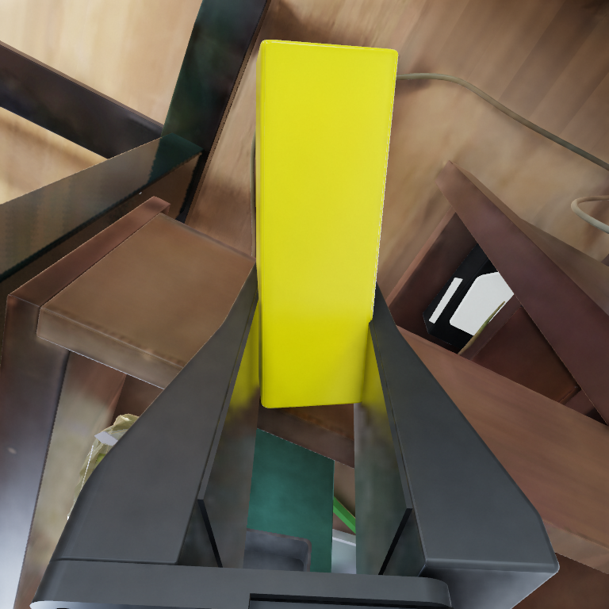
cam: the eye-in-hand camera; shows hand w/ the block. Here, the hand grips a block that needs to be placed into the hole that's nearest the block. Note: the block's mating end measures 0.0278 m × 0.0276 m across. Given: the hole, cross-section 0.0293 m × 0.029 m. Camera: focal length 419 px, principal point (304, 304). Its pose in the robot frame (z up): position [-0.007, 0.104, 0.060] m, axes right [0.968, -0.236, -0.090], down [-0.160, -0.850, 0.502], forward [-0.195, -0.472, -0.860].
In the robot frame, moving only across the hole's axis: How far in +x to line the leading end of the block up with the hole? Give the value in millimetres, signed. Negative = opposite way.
-0.3
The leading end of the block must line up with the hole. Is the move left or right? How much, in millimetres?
0.1 mm left
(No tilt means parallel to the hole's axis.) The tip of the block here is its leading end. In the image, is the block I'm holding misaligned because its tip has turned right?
Yes
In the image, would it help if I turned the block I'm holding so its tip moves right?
No
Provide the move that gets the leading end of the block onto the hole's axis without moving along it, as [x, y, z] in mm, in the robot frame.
[-0.3, 0.1, 6.6]
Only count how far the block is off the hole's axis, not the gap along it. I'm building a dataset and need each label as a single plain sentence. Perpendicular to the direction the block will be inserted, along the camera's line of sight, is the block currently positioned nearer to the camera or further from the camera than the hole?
It is positioned further from the camera.
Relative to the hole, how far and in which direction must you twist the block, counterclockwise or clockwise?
Twist it 12.7° clockwise.
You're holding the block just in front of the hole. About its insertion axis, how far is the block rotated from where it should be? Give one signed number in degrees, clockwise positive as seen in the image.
-12.7°
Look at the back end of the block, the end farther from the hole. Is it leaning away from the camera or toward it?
Away
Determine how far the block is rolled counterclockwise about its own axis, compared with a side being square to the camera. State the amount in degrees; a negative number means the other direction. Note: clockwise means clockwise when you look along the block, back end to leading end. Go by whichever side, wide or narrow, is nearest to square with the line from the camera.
10.3
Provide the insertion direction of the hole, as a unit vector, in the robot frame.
[-0.37, -0.93, 0.00]
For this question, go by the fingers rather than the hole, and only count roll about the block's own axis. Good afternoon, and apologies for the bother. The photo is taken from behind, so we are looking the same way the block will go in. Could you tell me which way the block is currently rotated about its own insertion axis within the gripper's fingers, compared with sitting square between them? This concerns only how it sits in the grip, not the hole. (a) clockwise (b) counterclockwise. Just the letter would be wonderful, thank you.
b
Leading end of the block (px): (306, 379)
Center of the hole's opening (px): (269, 572)
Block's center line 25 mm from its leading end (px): (310, 298)
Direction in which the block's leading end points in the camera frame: [-0.04, 0.93, 0.37]
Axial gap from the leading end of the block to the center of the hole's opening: 93.8 mm
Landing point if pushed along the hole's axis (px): (273, 555)
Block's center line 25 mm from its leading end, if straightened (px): (320, 305)
